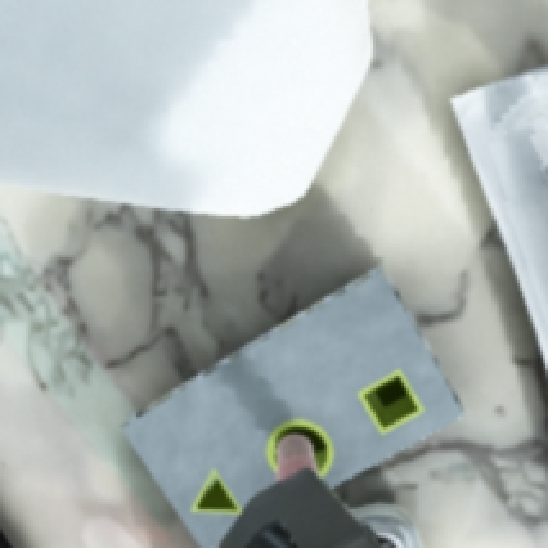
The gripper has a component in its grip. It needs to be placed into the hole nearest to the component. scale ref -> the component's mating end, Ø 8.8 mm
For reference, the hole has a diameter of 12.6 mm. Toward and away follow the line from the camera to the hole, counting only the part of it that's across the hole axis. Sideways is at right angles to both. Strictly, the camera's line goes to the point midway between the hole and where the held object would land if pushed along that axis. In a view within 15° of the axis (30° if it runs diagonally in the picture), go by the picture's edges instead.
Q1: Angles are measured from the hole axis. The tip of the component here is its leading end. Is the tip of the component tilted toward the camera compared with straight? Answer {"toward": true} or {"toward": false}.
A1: {"toward": true}
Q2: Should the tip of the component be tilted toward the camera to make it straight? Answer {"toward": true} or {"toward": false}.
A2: {"toward": false}
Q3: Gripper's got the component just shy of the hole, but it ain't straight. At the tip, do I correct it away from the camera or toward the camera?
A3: Away
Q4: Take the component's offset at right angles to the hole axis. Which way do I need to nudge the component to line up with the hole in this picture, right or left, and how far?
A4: Right, 1.3 mm
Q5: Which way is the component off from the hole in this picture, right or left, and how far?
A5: Left, 1.3 mm
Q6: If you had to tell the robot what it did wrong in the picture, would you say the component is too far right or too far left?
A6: I'd say it's too far left.
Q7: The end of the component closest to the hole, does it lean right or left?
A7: It leans left.
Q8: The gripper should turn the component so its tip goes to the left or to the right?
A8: So the tip goes to the right.
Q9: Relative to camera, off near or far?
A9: Near
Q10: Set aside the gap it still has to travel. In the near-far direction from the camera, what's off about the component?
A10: It's too near the camera.
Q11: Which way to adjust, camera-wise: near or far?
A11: Far.
